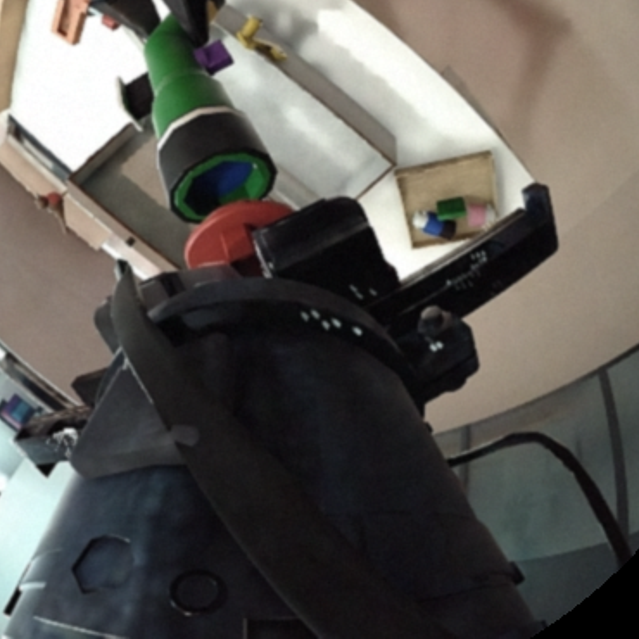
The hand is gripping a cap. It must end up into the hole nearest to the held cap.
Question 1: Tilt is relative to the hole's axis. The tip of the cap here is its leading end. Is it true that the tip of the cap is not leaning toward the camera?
Yes
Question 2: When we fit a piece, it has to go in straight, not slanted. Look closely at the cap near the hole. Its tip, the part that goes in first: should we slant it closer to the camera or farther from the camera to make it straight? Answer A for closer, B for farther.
A
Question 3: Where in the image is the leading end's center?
[239, 227]
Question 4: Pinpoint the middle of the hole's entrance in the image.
[224, 190]
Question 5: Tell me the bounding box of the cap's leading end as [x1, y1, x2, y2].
[198, 197, 278, 253]
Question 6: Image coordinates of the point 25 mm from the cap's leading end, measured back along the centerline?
[254, 268]
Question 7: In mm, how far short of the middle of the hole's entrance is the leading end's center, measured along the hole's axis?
25.1 mm
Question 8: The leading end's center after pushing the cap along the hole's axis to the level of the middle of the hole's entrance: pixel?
[223, 190]
